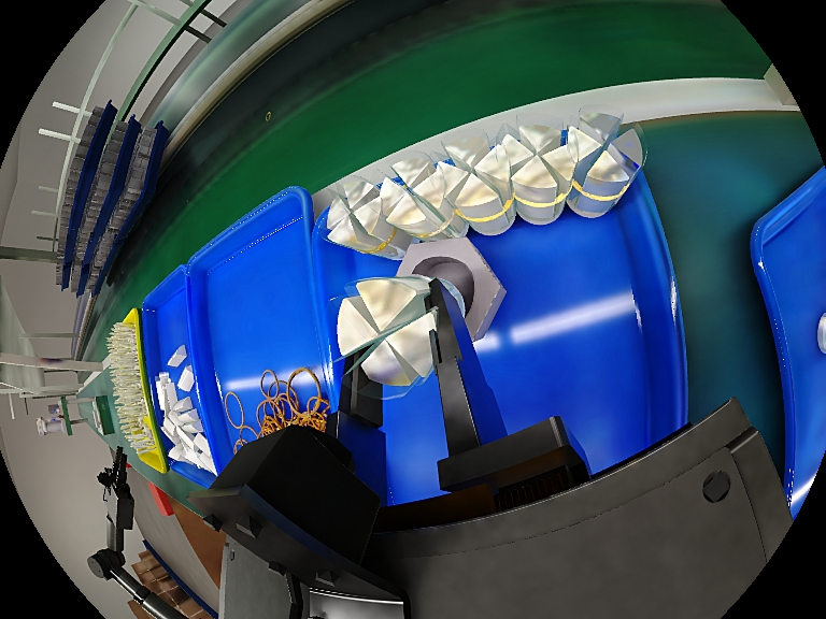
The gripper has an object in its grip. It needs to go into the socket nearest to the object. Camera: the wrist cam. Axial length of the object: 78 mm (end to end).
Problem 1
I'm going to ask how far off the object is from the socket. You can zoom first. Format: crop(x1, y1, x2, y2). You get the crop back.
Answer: crop(280, 190, 510, 420)
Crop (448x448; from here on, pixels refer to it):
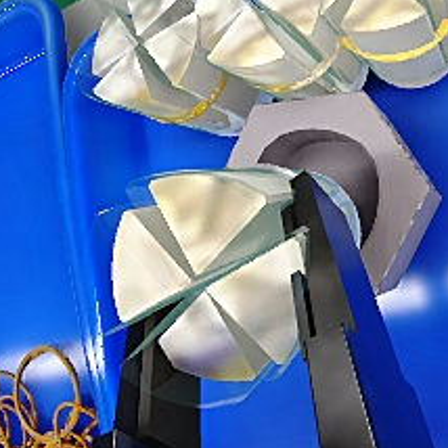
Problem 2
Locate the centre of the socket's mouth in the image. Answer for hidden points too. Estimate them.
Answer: (311, 196)
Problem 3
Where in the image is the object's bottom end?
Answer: (300, 232)
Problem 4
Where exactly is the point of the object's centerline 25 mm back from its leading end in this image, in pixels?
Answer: (273, 245)
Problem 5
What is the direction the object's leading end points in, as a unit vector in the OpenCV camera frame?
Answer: [0.33, -0.14, 0.93]
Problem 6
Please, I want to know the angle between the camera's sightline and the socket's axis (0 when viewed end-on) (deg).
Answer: 19
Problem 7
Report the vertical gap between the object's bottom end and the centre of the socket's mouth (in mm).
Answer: 8
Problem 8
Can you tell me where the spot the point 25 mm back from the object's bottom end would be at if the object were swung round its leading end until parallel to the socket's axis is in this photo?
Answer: (267, 229)
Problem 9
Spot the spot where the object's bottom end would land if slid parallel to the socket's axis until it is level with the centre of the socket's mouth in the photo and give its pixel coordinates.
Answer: (308, 232)
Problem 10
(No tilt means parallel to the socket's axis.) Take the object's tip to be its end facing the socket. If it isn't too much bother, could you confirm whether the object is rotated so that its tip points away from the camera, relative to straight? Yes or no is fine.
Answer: Yes
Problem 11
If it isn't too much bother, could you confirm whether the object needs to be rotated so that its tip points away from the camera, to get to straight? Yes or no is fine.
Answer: No
